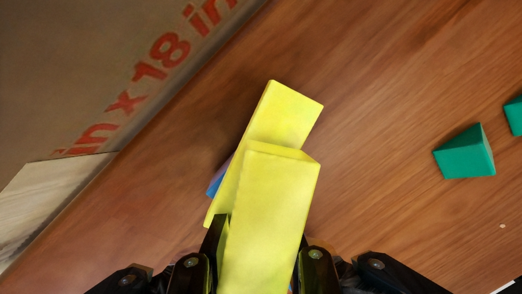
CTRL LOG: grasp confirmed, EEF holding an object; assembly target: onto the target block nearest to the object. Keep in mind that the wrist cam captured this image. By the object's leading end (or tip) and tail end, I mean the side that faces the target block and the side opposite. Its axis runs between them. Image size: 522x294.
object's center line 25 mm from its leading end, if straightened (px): (265,234)
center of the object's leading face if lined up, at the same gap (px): (259,177)
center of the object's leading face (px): (262,200)
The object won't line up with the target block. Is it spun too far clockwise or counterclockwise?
It's spun 13.3° too far counterclockwise.
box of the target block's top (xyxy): [201, 78, 325, 244]
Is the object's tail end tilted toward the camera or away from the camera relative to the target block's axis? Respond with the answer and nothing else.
toward
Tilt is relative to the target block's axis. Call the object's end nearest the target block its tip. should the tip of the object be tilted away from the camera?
no
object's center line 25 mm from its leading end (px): (265,226)
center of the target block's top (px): (258,171)
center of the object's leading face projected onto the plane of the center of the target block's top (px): (261,192)
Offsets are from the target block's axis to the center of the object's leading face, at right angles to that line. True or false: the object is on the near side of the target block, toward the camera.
False
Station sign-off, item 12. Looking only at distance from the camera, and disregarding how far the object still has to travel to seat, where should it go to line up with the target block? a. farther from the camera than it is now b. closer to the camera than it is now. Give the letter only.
b
